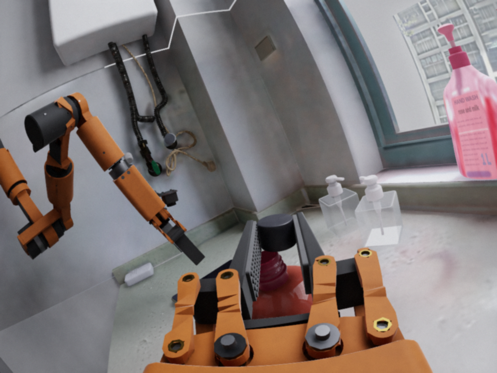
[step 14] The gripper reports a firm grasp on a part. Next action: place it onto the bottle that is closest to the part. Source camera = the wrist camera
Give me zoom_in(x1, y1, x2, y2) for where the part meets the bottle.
zoom_in(230, 190, 340, 300)
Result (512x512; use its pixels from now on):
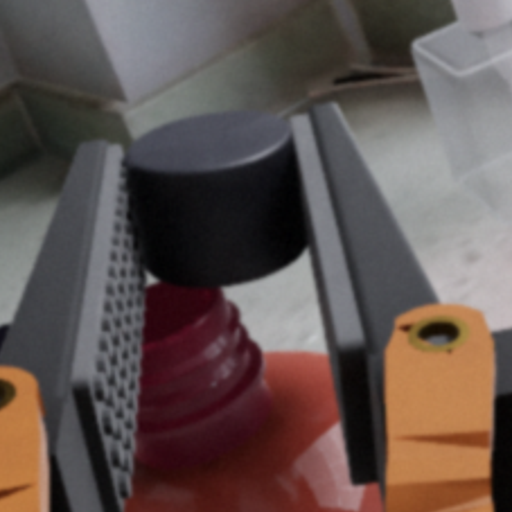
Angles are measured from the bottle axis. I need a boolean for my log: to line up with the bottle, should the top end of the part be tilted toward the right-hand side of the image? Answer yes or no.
no
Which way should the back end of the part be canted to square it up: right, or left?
It should be canted left.
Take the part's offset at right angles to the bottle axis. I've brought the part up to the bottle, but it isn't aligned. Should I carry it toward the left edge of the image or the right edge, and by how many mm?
The left edge, 14 mm
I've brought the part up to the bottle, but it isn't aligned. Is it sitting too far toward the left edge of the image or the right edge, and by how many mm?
The right edge, 14 mm
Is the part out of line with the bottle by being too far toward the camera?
No
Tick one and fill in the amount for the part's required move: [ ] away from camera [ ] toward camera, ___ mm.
Toward camera, 4 mm
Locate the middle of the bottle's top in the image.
x=153, y=313
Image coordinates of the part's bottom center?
x=226, y=250
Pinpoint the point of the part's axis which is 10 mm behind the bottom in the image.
x=217, y=191
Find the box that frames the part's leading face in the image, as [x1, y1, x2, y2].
[143, 215, 310, 289]
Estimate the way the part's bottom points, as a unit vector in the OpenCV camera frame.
[0.19, 0.97, 0.18]
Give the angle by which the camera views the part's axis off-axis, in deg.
65
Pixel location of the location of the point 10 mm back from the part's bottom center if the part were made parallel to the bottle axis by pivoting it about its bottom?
x=204, y=194
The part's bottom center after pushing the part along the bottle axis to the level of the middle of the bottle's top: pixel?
x=233, y=266
